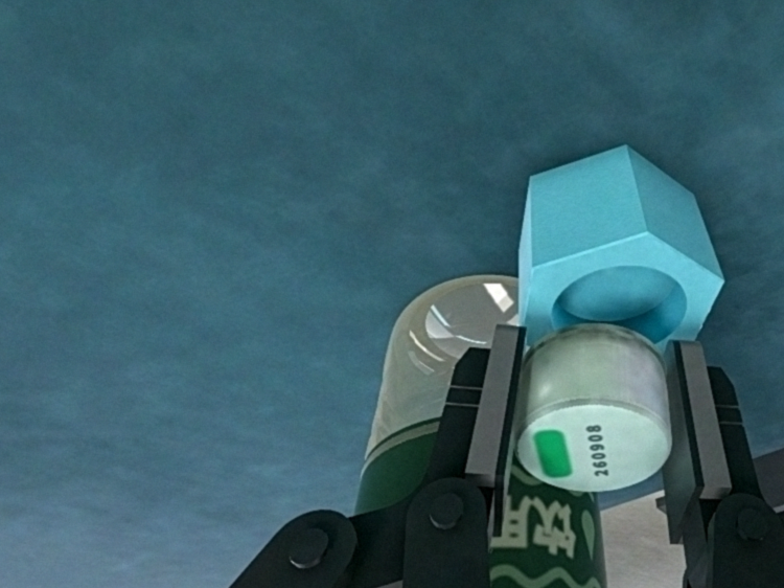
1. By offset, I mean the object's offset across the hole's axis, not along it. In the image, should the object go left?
No

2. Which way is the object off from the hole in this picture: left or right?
left

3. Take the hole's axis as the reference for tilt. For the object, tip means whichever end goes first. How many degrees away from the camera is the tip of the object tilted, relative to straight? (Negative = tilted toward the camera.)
7°

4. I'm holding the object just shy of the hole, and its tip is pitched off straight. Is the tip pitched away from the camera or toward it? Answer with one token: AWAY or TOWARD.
AWAY

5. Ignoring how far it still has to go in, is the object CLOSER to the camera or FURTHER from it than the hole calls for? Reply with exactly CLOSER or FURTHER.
CLOSER

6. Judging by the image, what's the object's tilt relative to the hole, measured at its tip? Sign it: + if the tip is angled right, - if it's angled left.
5°

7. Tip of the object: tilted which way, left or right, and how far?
5° to the right
